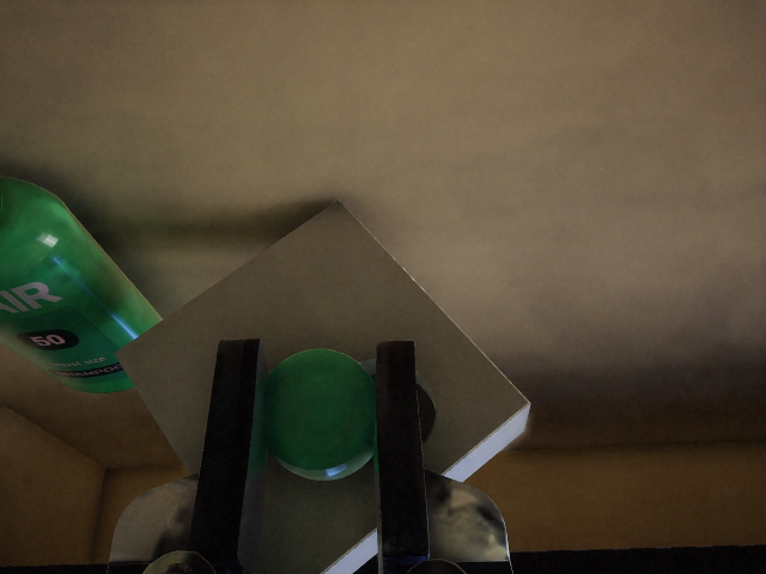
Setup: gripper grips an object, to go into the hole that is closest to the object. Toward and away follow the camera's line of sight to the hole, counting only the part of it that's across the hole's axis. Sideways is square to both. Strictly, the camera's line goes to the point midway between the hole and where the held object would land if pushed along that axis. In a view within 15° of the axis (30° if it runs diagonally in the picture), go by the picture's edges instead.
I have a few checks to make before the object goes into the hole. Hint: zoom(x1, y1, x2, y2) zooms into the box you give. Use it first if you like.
zoom(180, 194, 560, 574)
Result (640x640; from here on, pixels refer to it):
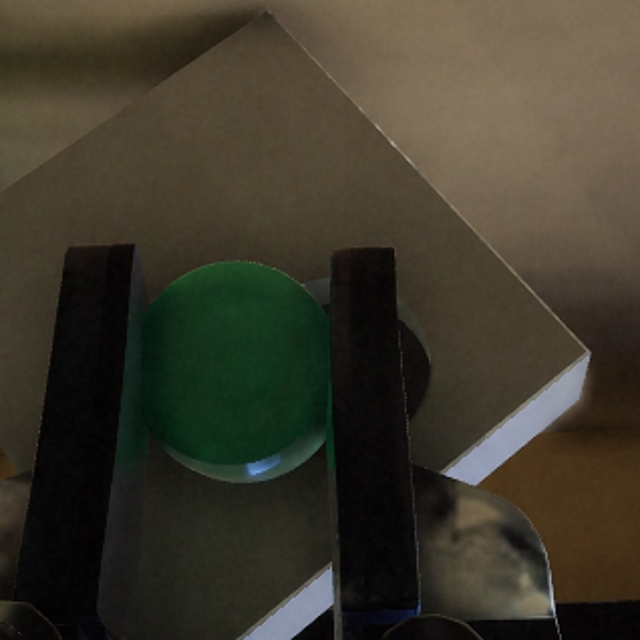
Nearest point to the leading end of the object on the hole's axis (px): (325,333)
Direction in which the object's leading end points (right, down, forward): [0.02, 0.35, 0.94]
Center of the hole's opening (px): (335,363)
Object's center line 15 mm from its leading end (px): (231,357)
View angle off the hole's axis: 19°
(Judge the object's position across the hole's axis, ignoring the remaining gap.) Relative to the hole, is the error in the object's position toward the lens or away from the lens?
Toward the lens
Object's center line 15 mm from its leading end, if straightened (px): (220,339)
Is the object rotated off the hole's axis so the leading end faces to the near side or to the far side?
Far side
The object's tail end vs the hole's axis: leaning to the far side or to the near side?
Near side
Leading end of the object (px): (245,381)
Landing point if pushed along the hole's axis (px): (261,409)
